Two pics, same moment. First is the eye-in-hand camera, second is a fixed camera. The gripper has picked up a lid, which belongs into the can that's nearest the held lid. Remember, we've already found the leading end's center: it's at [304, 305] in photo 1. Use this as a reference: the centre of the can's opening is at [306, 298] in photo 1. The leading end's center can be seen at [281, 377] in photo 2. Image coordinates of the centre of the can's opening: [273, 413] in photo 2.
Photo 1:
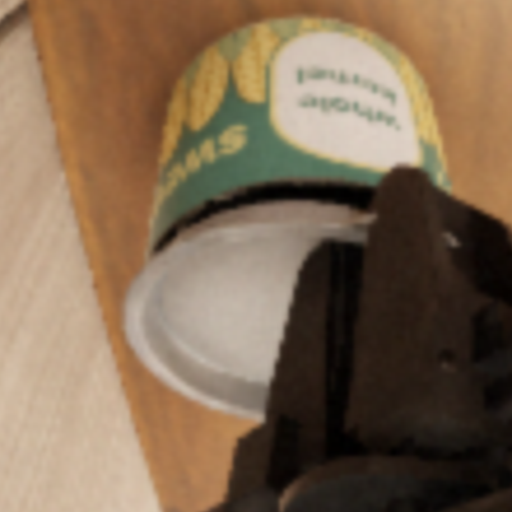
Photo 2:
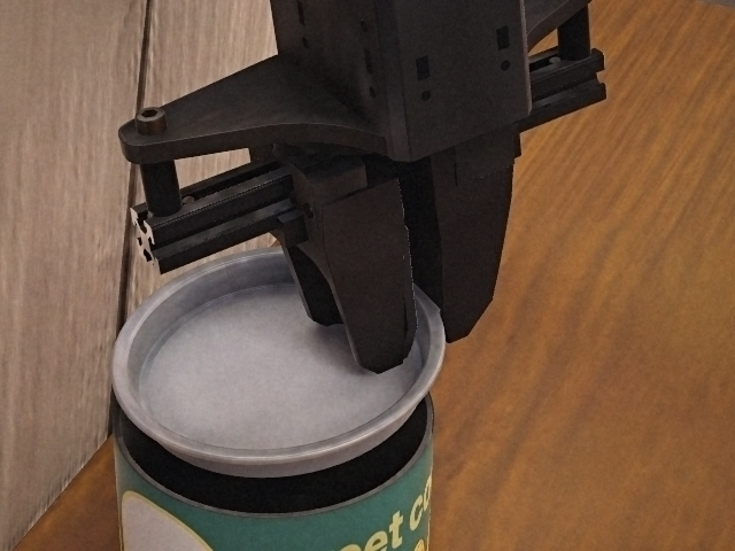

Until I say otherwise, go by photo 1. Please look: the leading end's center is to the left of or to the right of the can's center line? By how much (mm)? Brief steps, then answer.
Leading end at [304, 305], can at [306, 298]
Gap along the axis ≈ 5.6 mm
Pushed straight in, it lands at [304, 283]
Its miss has a component of 1.8 px left
Scale that way ≈ 5.1 px/mm
Offset = 1.8 / 5.1 = 0.4 mm
=> left, 0.4 mm

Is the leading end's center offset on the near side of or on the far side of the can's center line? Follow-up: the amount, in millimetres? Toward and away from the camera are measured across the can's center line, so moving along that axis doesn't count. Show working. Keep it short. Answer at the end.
Photo 1: leading end at [304, 305], can at [306, 298]
Photo 2: leading end at [281, 377], can at [273, 413]
Let g be the gap along the axis, d the offset away from photo 1's camera, and s the offset to the right in photo 1
s ≈ -0.4 mm
In photo 1 it looks 1.3 mm out along the axis: 0.76 g + 0.65 d = 1.3
In photo 2 it looks 7.1 mm out along the axis: 0.77 g - 0.57 d - 0.28 s = 7.1
Solving: g = 5.7 mm, d = -4.6 mm
=> near side, 4.6 mm

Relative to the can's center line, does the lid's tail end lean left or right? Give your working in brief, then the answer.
Leading end at [304, 305]
10 mm back along its center line: [302, 349]
If it were straight, that would be at [306, 346]
The difference has a component of 4.1 px left
At about 5.49 px/mm, that's 4.1 / 5.49 = 0.7 mm
Its tail end leans asin(0.7 / 10) = 4° that way, so its leading end points right
=> left

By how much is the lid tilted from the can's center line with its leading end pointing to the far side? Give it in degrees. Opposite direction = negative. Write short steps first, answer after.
If it were straight, the lid would be seen about 50° from end-on
It's seen about 54° from end-on
Its tail end leans 54 - 50 = 4° to the far side, so its leading end points to the near side
=> -4

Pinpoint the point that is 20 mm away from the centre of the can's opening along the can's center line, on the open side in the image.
[309, 380]

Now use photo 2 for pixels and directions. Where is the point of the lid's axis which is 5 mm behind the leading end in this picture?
[279, 359]

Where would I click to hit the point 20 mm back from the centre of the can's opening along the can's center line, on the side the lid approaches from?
[272, 334]

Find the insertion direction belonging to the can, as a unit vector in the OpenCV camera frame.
[-0.02, 0.81, 0.58]

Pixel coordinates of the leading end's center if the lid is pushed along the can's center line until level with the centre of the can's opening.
[281, 399]

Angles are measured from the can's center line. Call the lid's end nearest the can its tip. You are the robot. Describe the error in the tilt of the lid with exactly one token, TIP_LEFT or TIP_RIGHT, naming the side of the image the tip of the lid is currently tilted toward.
TIP_RIGHT
